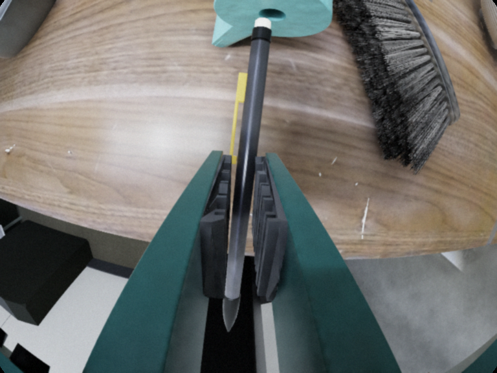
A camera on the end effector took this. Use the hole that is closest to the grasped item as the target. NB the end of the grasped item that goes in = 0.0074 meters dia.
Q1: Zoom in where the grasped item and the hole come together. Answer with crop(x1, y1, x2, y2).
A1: crop(210, 0, 310, 100)
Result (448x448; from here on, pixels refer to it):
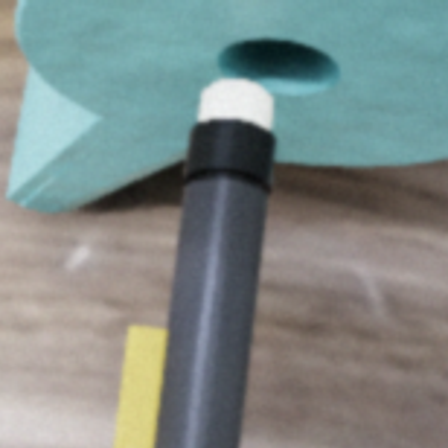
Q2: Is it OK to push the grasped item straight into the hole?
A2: Not yet. Tilt the grasped item's rear end 3° away from the camera, pivoting on its leading end. Move the grasped item 3.2 mm right. Then slide it straight in.
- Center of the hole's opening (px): (278, 68)
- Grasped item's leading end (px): (238, 92)
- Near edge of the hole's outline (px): (283, 39)
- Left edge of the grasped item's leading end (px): (202, 88)
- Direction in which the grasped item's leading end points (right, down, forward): [0.11, -0.96, -0.25]
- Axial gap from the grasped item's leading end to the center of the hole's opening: 3.0 mm
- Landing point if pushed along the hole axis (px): (242, 64)
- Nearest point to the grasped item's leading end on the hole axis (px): (275, 95)
